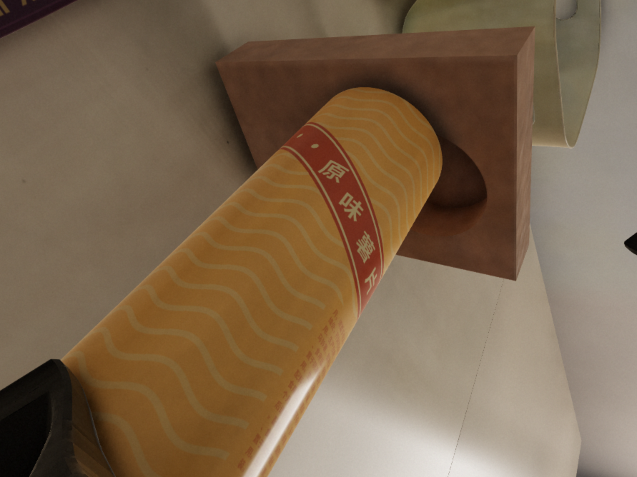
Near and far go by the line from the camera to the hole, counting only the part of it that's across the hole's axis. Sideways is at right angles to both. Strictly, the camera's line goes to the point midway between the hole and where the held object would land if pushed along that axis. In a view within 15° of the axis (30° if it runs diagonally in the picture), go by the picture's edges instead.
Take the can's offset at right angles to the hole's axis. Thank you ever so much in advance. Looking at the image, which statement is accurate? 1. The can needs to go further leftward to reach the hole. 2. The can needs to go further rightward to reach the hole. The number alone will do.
2

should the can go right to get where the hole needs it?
yes

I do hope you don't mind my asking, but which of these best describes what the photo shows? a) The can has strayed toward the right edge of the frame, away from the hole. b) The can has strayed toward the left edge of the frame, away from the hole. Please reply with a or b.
b

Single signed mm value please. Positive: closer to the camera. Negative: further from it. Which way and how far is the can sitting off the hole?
9.8
